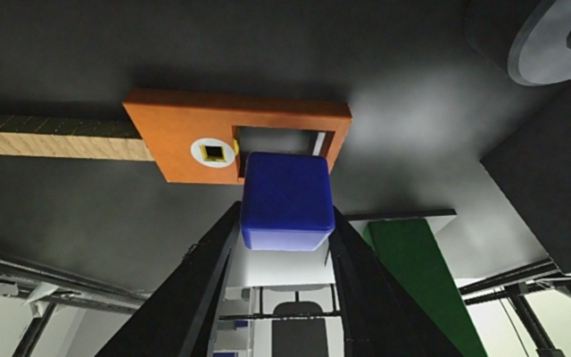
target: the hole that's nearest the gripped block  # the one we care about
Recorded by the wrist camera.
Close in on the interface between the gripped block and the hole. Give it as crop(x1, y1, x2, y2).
crop(130, 60, 350, 280)
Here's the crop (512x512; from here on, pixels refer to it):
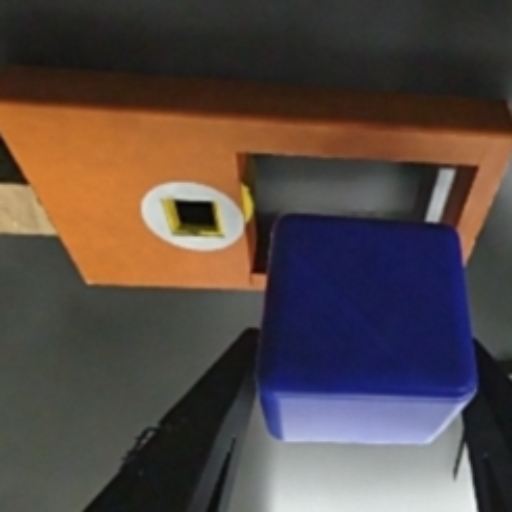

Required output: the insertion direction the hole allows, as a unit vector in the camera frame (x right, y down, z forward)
[-0.03, -0.80, 0.60]

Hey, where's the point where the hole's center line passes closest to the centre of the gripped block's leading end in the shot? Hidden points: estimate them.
(351, 260)

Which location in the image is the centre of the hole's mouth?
(351, 226)

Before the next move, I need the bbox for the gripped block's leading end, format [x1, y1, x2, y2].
[278, 206, 458, 299]

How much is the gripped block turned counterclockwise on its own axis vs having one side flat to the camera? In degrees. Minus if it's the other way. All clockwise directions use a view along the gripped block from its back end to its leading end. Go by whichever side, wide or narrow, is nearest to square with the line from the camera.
-6

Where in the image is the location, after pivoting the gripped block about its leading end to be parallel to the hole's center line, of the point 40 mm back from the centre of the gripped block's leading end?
(365, 415)

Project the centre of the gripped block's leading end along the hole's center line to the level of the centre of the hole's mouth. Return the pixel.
(359, 225)

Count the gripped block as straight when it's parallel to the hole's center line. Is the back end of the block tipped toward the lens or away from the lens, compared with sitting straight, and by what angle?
Away from the lens, 5°

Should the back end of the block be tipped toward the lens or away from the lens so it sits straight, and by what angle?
Toward the lens, 5°

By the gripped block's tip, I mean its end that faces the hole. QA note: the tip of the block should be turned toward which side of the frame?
Left

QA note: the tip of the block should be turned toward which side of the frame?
Left

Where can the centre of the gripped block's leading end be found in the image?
(360, 259)

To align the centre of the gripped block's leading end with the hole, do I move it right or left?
left
